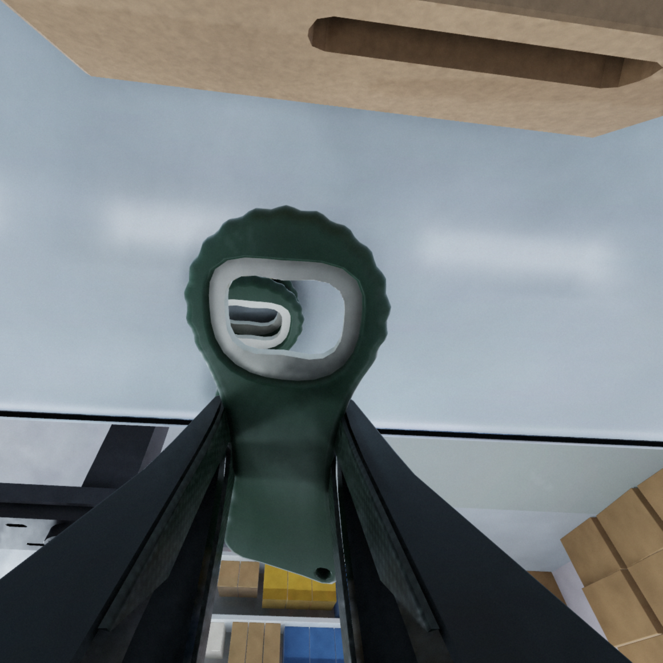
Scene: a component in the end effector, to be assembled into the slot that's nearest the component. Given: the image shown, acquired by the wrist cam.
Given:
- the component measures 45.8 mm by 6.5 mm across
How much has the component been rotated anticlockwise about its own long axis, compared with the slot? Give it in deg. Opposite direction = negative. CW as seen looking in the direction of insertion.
11
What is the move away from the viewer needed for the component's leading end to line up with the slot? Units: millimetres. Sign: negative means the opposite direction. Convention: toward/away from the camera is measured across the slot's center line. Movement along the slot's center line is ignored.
-16
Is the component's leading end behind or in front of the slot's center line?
Behind
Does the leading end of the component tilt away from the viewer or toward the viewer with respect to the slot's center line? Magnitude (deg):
Toward, 11 deg
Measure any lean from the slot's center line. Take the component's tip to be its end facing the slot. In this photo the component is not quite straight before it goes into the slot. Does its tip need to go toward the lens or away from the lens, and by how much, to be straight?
Away from the lens, 11°
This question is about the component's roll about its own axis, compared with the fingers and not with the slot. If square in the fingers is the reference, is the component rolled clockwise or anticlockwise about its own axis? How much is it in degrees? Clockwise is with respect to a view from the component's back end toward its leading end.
Anticlockwise, 10 deg
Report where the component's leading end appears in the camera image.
(284, 205)
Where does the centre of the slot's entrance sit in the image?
(482, 56)
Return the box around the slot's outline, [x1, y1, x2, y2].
[308, 16, 661, 88]
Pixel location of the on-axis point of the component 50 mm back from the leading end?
(286, 411)
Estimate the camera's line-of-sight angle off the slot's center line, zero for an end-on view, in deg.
65 deg
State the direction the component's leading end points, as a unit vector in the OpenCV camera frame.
[0.00, -0.94, -0.35]
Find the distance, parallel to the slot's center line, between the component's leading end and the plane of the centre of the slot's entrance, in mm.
20 mm
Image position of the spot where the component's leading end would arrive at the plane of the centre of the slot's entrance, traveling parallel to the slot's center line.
(293, 96)
